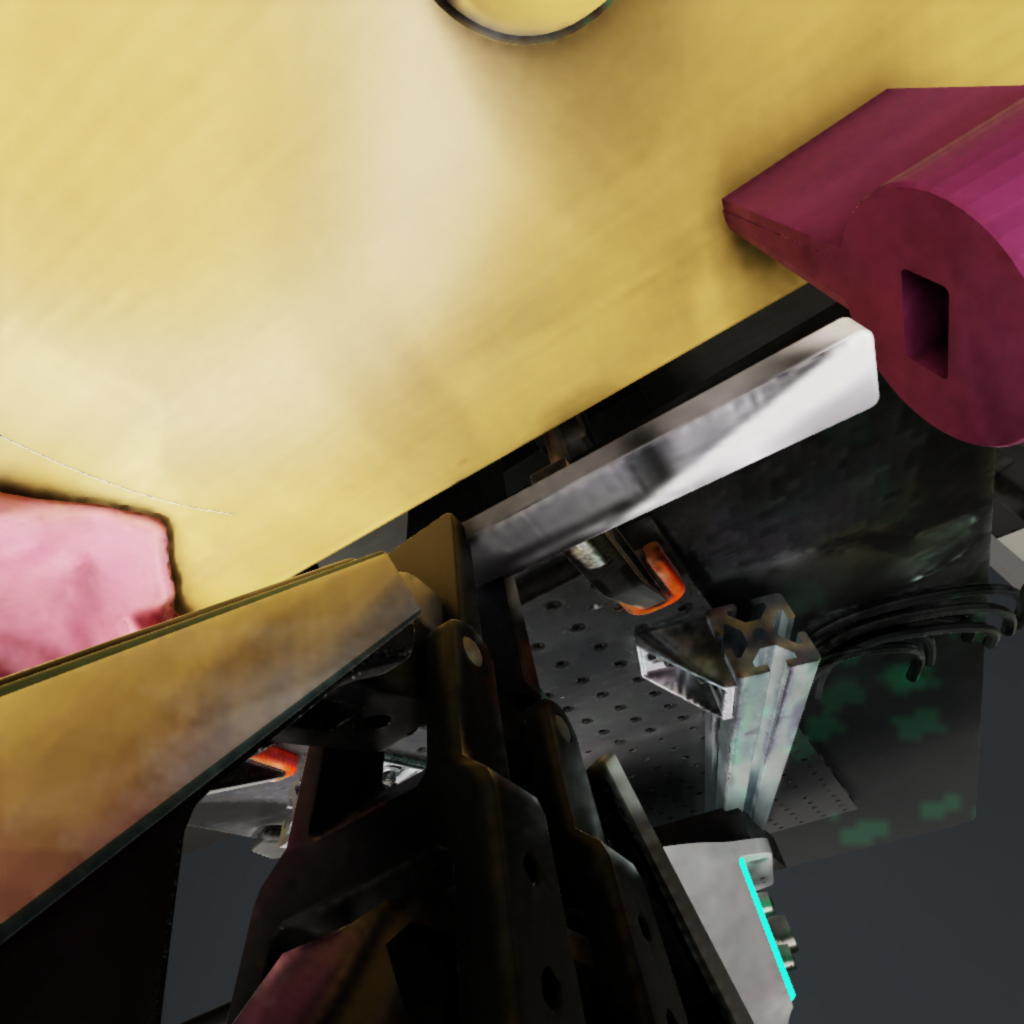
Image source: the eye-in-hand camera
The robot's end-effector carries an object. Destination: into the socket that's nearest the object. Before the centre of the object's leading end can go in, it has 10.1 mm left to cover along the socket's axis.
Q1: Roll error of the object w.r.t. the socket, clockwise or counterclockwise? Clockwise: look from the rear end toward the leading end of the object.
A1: Counterclockwise

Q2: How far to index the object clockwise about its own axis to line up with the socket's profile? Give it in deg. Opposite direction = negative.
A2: 5

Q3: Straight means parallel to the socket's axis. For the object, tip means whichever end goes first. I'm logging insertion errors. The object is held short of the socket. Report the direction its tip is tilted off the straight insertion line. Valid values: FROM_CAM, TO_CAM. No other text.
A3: TO_CAM

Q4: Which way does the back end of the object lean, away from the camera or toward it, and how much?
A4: Away from the camera, 3 degrees.

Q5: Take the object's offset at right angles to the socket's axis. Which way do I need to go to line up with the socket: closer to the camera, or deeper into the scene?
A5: Deeper into the scene.

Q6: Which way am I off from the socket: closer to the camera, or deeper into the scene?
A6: Closer to the camera.

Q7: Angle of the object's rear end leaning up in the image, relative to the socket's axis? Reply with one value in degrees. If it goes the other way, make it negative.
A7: 1

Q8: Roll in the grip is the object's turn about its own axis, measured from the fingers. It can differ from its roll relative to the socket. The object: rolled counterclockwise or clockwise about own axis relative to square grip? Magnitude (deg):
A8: Clockwise, 2°
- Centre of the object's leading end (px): (869, 356)
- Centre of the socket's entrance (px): (924, 325)
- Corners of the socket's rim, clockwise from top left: (900, 267), (949, 288), (947, 381), (905, 355)
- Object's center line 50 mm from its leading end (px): (612, 484)
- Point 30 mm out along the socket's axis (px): (755, 414)
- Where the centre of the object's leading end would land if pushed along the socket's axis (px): (931, 323)
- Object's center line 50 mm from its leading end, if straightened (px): (613, 489)
